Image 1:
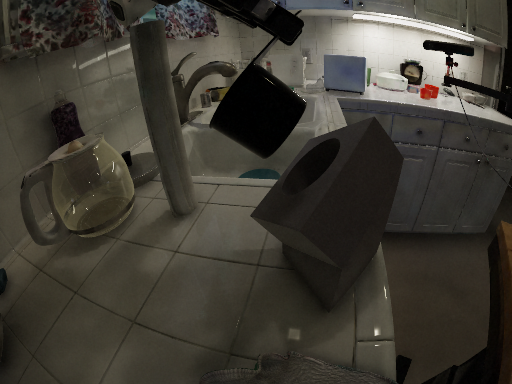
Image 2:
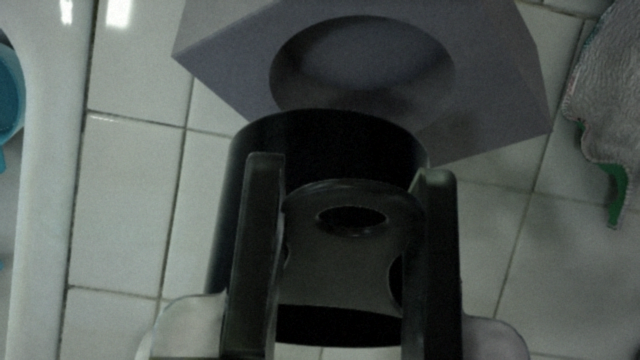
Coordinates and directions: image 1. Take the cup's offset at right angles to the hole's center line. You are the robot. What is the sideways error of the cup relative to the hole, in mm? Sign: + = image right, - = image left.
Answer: +7 mm

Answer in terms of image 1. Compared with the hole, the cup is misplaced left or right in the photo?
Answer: Right

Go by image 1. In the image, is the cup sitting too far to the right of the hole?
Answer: Yes

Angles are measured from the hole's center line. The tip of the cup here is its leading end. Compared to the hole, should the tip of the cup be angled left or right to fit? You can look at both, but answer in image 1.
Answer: Left.

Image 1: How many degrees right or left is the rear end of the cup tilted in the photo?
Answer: 9° left.

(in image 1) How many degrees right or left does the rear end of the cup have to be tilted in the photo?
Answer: 9° right.

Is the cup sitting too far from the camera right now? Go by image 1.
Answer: Yes

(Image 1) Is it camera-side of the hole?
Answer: No.

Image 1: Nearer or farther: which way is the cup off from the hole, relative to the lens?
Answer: Farther
